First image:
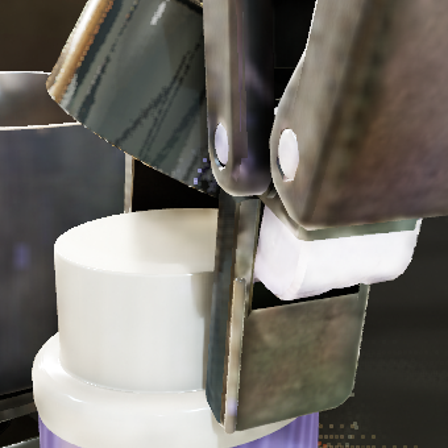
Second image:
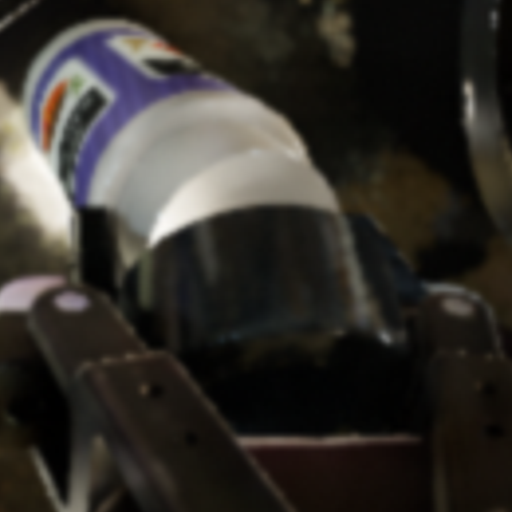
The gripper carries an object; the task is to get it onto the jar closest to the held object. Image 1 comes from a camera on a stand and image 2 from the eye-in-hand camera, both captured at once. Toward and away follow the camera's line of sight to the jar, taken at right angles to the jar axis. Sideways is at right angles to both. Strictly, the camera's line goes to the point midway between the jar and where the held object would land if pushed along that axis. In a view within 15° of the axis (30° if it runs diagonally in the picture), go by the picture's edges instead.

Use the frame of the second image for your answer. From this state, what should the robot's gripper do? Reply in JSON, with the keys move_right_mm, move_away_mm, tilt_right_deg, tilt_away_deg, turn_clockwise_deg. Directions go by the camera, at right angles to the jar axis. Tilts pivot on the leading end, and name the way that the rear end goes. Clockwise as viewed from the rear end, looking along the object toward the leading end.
{"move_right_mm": 3.7, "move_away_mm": 3.5, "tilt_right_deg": 25, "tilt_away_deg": -13, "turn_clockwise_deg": 0}
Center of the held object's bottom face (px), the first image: (187,149)
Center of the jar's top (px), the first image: (180,236)
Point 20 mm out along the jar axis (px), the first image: (177,116)
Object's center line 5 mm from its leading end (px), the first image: (202,121)
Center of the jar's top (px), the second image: (247,254)
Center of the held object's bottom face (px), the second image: (254,296)
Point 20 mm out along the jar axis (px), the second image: (294,306)
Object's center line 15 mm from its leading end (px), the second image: (267,375)
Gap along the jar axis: 15.5 mm
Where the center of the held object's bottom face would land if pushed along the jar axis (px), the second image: (220,256)
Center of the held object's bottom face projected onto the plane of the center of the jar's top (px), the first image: (189,244)
